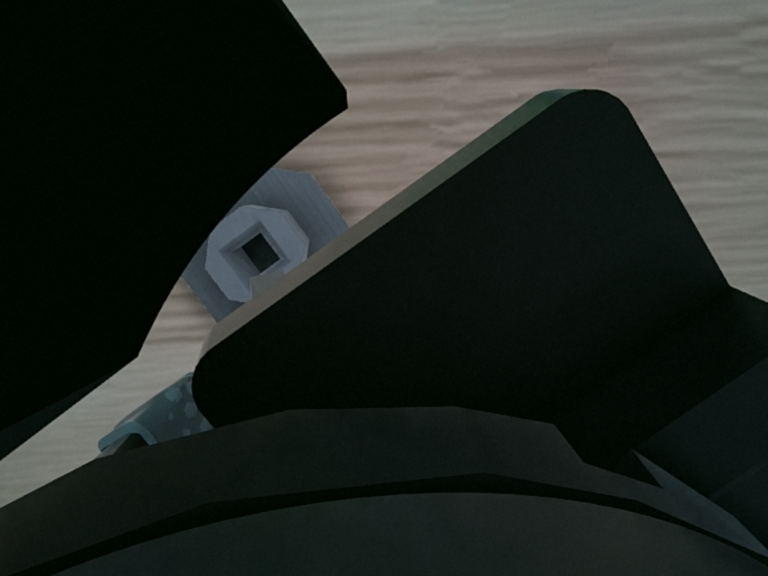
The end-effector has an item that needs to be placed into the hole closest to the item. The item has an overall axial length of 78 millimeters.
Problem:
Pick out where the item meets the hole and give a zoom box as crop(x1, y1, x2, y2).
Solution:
crop(160, 170, 380, 390)
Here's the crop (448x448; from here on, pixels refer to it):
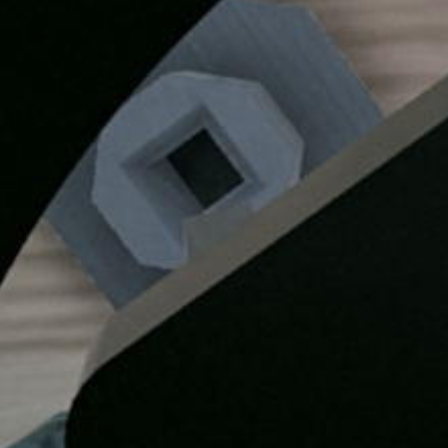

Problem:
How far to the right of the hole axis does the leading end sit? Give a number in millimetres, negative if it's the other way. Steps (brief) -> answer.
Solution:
Leading end at (224, 236), hole at (192, 175)
Gap along the axis ≈ 25.7 mm
Pushed straight in, it lands at (247, 211)
Its miss has a component of 53.8 px to the right
Scale that way ≈ 8.09 px/mm
Offset = 53.8 / 8.09 = 6.7 mm
=> 6.7

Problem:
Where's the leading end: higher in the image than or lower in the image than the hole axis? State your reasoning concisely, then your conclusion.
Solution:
Leading end at (224, 236), hole at (192, 175)
Gap along the axis ≈ 25.7 mm
Pushed straight in, it lands at (247, 211)
Its miss has a component of 35.6 px toward the bottom of the picture
Scale that way ≈ 8.02 px/mm
Offset = 35.6 / 8.02 = 4.4 mm
=> Lower

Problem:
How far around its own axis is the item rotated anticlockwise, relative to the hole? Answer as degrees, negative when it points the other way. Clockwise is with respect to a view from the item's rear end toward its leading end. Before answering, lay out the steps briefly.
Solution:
Across its leading end, its midline runs from (192, 244) to (256, 228)
Matched to the hole, that would run from (198, 255) to (251, 216)
So it's rolled about 23° clockwise
=> -23

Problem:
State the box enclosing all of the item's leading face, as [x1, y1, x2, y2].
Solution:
[183, 197, 264, 273]

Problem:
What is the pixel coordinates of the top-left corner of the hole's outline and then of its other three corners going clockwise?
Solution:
(124, 165), (202, 107), (261, 186), (183, 243)

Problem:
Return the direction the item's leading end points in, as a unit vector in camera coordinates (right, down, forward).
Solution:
[-0.19, -0.35, 0.92]
